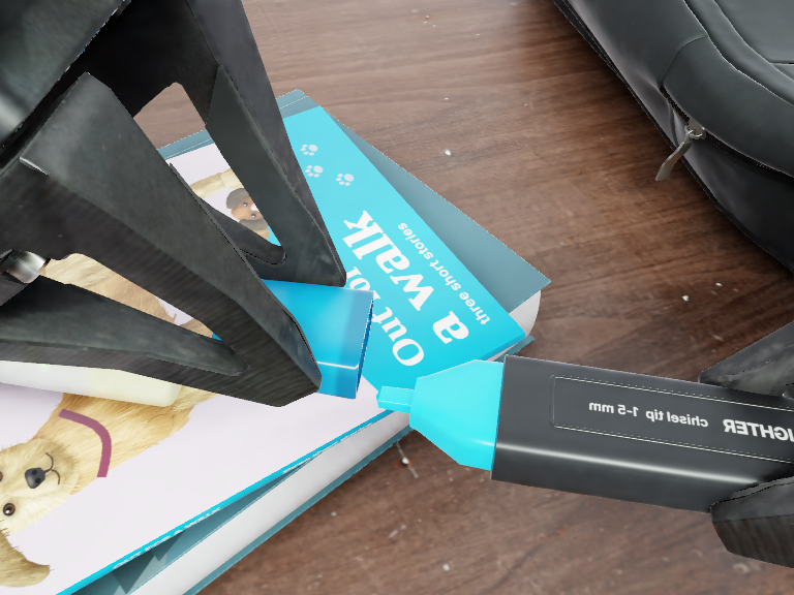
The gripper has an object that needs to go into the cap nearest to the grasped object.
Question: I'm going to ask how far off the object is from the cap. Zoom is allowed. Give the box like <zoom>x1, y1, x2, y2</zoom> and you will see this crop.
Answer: <zoom>130, 140, 510, 520</zoom>
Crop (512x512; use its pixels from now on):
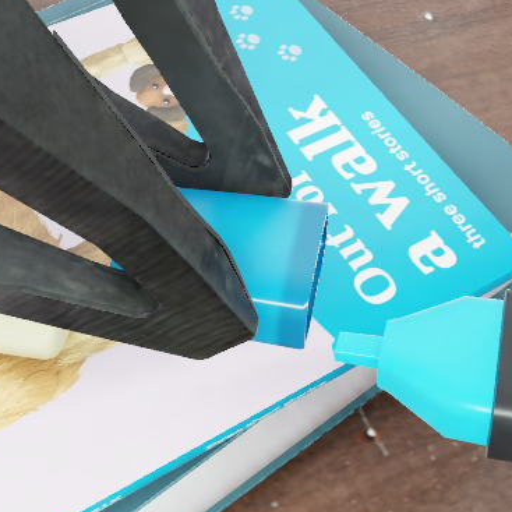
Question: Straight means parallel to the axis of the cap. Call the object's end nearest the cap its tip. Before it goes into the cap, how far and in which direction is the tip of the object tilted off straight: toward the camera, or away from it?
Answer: 6° away from the camera
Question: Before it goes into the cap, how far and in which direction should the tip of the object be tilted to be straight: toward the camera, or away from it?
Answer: 6° toward the camera
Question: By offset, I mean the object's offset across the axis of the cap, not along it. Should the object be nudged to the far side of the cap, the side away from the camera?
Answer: Yes
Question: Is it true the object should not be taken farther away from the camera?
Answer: No
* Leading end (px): (331, 345)
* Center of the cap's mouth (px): (316, 274)
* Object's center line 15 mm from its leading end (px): (427, 359)
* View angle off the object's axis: 82°
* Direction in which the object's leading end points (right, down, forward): [-0.98, -0.13, 0.13]
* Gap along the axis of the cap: 4.5 mm
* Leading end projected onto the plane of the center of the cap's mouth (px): (302, 340)
